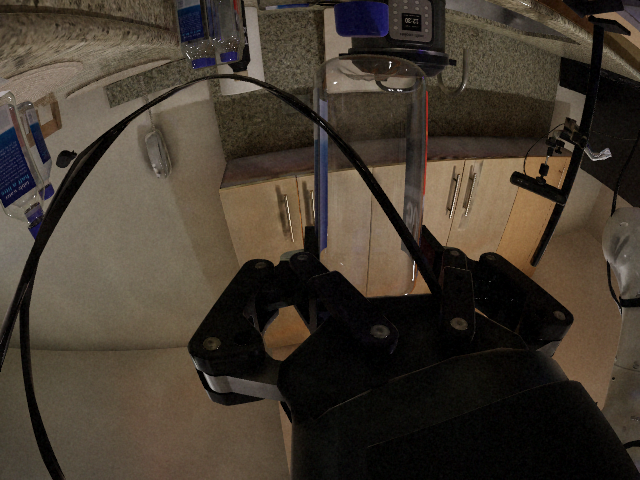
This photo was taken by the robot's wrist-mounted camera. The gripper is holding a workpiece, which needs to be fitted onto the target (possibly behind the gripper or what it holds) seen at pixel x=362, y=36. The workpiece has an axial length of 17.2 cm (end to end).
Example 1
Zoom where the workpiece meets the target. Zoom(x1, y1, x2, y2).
zoom(260, 0, 440, 180)
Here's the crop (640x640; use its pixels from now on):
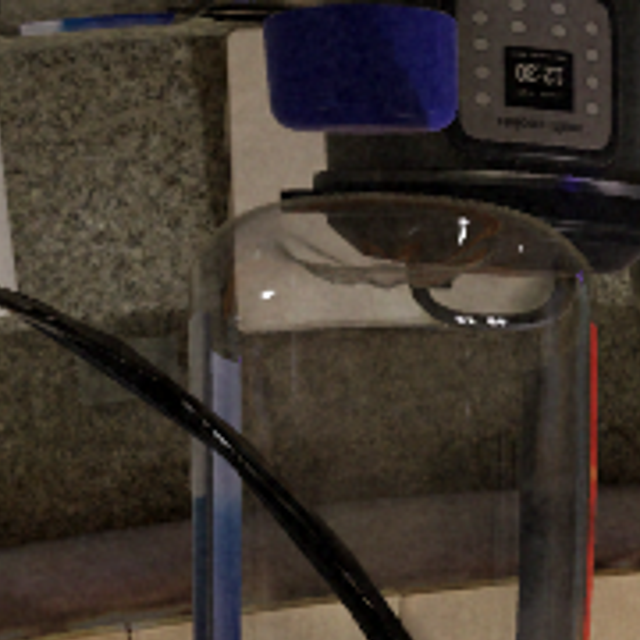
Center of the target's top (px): (364, 130)
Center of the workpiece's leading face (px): (387, 237)
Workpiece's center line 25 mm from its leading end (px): (389, 382)
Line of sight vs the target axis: 87 degrees
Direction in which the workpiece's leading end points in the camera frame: [-0.01, -0.95, -0.32]
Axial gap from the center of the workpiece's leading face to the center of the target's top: 18.6 mm
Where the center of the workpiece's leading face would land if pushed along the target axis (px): (384, 127)

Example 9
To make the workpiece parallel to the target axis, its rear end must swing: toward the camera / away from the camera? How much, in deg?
20 degrees away

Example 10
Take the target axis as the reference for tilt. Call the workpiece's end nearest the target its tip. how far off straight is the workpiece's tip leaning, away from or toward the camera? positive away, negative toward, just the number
+20°

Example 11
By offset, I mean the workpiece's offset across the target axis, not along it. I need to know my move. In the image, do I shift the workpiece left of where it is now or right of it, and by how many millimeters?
Left of it, 3.1 mm

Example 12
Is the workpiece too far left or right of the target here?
right
